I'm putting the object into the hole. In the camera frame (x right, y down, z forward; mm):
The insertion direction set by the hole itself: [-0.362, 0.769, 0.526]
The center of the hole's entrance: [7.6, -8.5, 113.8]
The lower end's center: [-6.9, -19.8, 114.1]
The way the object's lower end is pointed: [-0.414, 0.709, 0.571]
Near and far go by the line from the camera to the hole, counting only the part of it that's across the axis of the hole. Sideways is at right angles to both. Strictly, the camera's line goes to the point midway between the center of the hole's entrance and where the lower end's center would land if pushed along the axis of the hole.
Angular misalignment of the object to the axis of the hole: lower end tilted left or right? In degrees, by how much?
Left, 4 deg
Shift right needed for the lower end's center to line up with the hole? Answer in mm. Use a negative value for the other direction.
+18
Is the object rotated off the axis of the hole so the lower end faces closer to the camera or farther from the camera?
Farther
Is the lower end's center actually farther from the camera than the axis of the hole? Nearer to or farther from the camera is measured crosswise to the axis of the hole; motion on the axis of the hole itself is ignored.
Yes
